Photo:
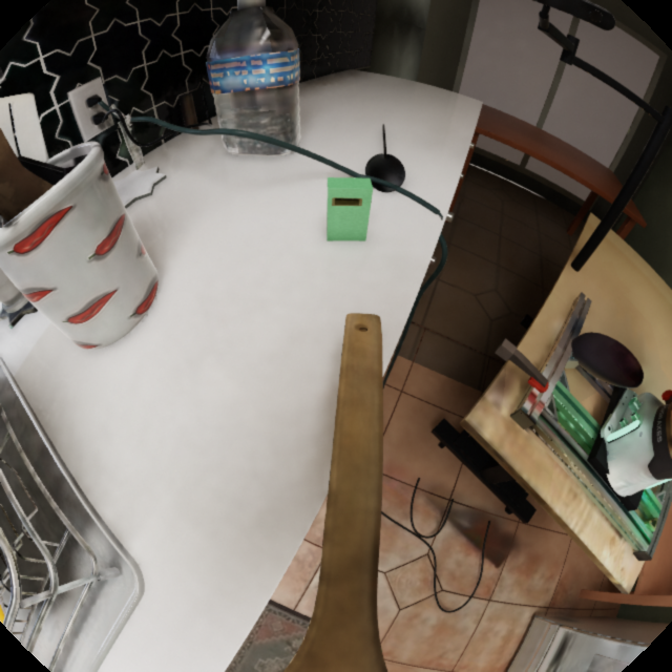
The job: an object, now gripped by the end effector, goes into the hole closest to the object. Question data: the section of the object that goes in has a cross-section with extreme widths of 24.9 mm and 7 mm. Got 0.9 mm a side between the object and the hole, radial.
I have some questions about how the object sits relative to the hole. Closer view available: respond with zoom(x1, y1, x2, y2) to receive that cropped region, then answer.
zoom(170, 110, 520, 460)
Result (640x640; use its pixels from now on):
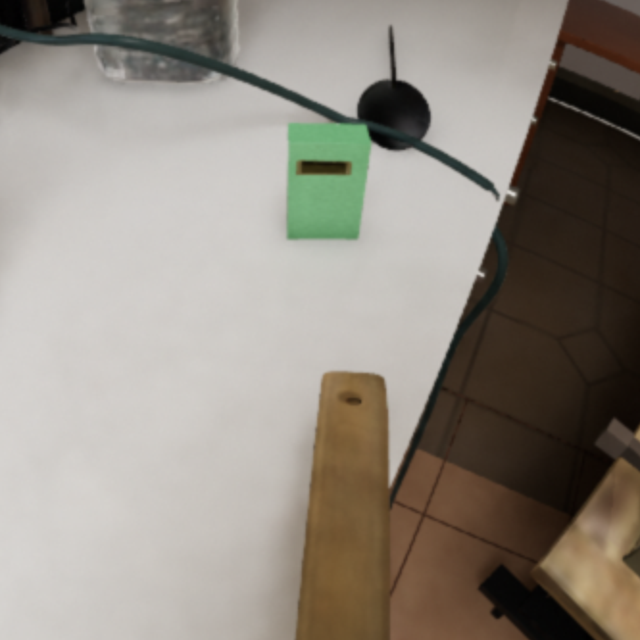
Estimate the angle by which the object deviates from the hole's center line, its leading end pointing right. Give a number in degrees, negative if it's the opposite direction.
4
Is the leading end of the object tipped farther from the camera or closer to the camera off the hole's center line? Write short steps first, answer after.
If it were straight, the object would be seen about 56° from end-on
It's seen about 29° from end-on
Its back end leans 56 - 29 = 27° closer to the camera, so its leading end points farther from the camera
=> farther
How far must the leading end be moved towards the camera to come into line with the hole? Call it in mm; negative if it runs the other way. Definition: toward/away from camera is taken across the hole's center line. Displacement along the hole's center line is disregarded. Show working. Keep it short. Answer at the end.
Leading end at (353, 378), hole at (324, 167)
Gap along the axis ≈ 153.4 mm
Pushed straight in, it lands at (324, 162)
Its miss has a component of 4.9 px closer to the camera
Scale that way ≈ 1.39 px/mm
Offset = 4.9 / 1.39 = 3.5 mm
=> -3.5
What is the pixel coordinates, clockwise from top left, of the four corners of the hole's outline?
(301, 161), (347, 162), (346, 174), (301, 173)
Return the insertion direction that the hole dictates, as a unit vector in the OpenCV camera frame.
[-0.05, -0.85, 0.52]
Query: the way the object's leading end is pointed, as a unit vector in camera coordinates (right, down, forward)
[0.09, -0.55, 0.83]
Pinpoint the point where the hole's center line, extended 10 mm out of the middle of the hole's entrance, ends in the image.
(325, 177)
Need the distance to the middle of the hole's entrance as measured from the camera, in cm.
33.5 cm
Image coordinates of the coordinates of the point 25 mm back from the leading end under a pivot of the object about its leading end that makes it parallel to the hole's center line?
(359, 433)
